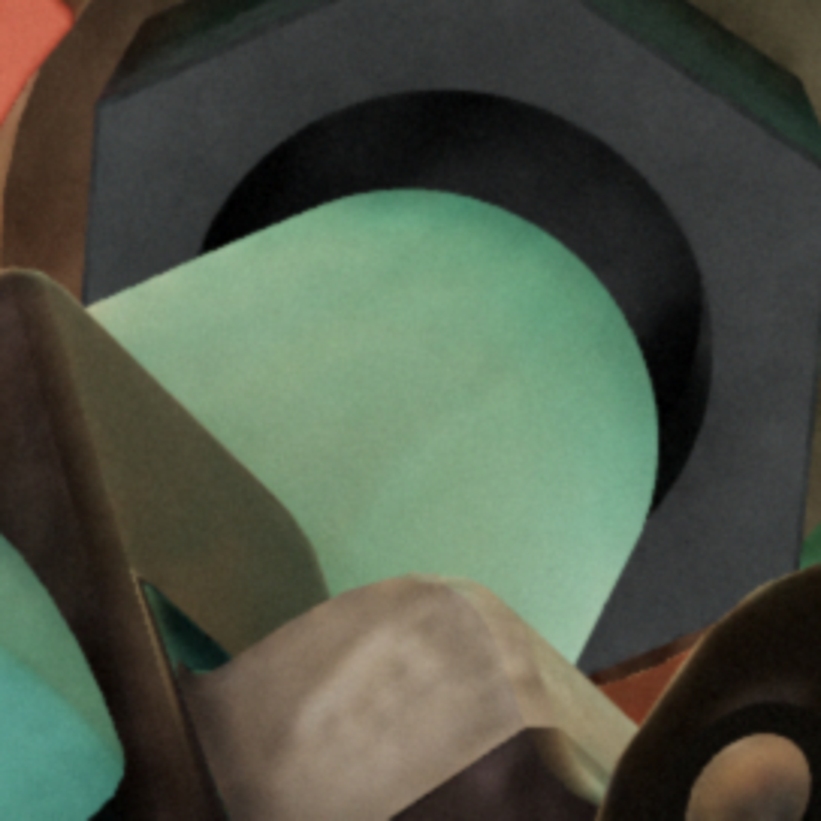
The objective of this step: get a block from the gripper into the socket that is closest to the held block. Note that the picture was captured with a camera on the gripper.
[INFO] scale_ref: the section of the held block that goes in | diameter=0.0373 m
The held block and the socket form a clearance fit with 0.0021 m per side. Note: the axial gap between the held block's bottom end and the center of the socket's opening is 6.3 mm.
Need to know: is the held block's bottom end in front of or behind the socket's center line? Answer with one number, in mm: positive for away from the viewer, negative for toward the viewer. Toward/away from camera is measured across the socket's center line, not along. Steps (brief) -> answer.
Leading end at (415, 429), socket at (445, 347)
Gap along the axis ≈ 6.3 mm
Pushed straight in, it lands at (417, 405)
Its miss has a component of 60.1 px away from the viewer
Scale that way ≈ 12.35 px/mm
Offset = 60.1 / 12.35 = 4.9 mm
=> 4.9
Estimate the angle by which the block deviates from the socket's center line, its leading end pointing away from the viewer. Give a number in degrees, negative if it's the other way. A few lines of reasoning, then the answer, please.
Leading end at (415, 429)
50 mm back along its center line: (291, 545)
If it were straight, that would be at (393, 667)
The difference has a component of 105.4 px toward the viewer
At about 15.35 px/mm, that's 105.4 / 15.35 = 6.9 mm
Its back end leans asin(6.9 / 50) = 8° that way, so its leading end points away from the viewer
=> 8
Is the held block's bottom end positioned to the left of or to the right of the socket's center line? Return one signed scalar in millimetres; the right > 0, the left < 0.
-1.8
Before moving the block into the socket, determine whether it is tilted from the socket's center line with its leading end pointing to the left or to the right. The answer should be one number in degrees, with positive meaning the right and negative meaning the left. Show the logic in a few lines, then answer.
Leading end at (415, 429)
50 mm back along its center line: (291, 545)
If it were straight, that would be at (393, 667)
The difference has a component of 111.6 px to the left
At about 16.04 px/mm, that's 111.6 / 16.04 = 7.0 mm
Its back end leans asin(7.0 / 50) = 8° that way, so its leading end points to the right
=> 8
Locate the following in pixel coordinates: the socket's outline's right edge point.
(712, 372)
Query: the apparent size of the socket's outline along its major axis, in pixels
532
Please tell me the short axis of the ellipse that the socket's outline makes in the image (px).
507
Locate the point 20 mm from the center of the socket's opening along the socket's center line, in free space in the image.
(440, 423)
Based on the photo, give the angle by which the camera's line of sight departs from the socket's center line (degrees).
16
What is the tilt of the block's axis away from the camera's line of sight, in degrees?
12
